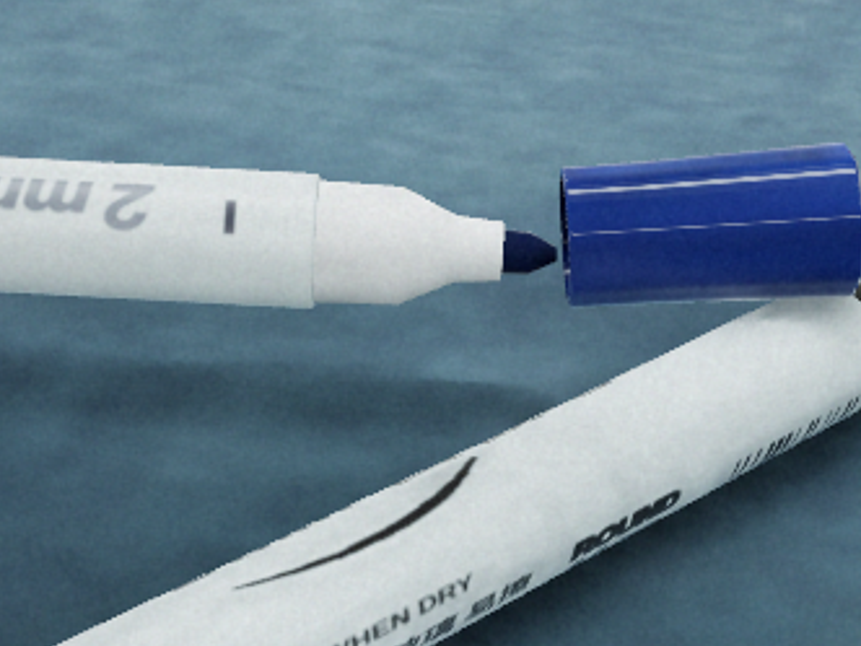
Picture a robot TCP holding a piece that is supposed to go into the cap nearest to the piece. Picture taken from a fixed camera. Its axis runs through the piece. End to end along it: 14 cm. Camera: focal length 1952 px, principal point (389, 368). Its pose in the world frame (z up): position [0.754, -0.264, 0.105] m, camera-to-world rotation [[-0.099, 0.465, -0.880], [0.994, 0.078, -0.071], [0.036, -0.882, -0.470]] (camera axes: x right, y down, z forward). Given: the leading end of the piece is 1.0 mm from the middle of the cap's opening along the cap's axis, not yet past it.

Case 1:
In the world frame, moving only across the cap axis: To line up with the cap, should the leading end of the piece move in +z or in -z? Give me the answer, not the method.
+z
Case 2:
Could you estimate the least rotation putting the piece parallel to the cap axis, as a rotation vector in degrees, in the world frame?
[7, 1, 1]
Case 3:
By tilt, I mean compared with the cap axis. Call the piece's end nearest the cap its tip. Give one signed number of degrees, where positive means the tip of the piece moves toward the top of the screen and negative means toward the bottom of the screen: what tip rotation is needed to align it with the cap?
7
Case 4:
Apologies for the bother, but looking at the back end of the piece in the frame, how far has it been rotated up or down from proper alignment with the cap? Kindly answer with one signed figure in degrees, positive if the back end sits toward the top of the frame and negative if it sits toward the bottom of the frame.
+7°
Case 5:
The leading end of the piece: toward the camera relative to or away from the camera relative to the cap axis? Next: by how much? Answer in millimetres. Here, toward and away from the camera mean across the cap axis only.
Hard to tell from this view: somewhere between 12.0 mm toward and 10.0 mm away. A closer look or another angle would help.
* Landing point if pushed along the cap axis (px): (565, 253)
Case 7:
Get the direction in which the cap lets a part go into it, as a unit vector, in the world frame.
[-0.09, 0.99, 0.11]
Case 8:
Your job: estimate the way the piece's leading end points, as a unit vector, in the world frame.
[-0.08, 1.00, -0.01]
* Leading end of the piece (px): (556, 254)
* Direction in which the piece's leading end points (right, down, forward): [1.00, 0.05, 0.00]
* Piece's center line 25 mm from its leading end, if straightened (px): (326, 269)
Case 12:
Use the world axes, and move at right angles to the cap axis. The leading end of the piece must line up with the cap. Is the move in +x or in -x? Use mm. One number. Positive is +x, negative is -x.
0.3
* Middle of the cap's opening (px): (564, 237)
